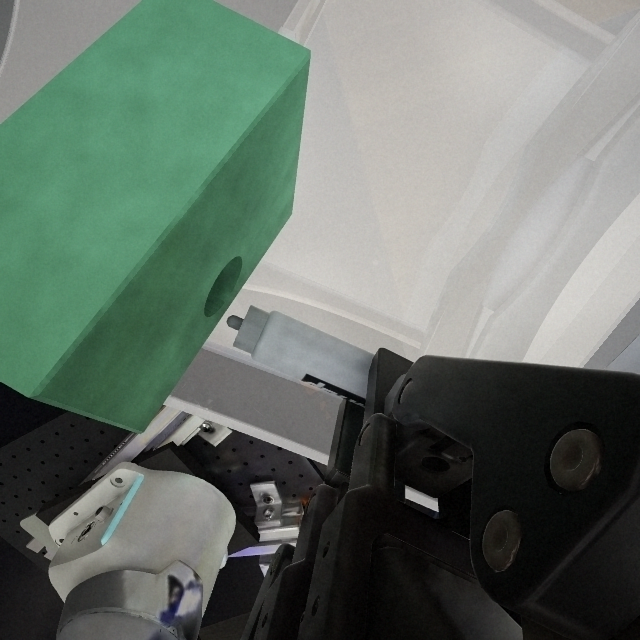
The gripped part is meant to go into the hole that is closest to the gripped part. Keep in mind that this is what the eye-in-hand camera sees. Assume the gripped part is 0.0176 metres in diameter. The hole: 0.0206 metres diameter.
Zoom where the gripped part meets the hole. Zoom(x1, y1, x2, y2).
zoom(70, 180, 360, 470)
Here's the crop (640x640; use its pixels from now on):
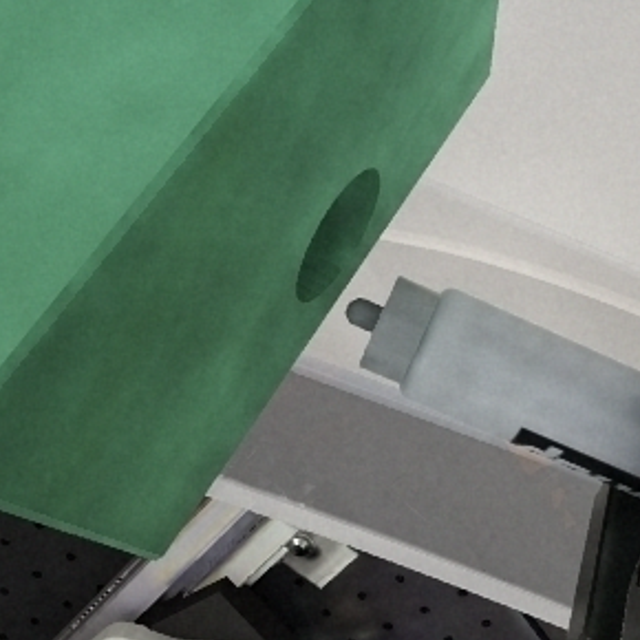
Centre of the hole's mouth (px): [339, 236]
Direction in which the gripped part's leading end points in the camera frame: [-0.90, -0.41, -0.14]
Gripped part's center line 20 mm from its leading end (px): [474, 362]
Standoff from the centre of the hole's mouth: 3.6 mm
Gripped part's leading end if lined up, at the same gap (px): [362, 248]
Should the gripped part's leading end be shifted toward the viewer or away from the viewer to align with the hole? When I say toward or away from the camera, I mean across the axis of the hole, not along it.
Toward
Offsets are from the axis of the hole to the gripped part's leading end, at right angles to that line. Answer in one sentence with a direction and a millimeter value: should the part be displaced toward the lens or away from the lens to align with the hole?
It should be displaced 8.2 mm toward the lens.
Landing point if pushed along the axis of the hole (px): [325, 294]
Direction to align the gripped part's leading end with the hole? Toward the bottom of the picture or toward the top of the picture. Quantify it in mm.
8.1 mm up
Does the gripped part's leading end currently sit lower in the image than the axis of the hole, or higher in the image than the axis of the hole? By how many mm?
8.1 mm lower
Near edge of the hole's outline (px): [320, 222]
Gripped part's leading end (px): [346, 306]
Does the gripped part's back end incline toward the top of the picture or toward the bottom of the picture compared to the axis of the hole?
Up
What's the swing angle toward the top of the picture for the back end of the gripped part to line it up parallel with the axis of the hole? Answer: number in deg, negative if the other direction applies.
-5.2
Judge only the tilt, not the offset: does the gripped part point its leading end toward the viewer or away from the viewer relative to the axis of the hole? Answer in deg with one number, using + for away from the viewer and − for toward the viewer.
-10.6
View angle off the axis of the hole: 73.7°
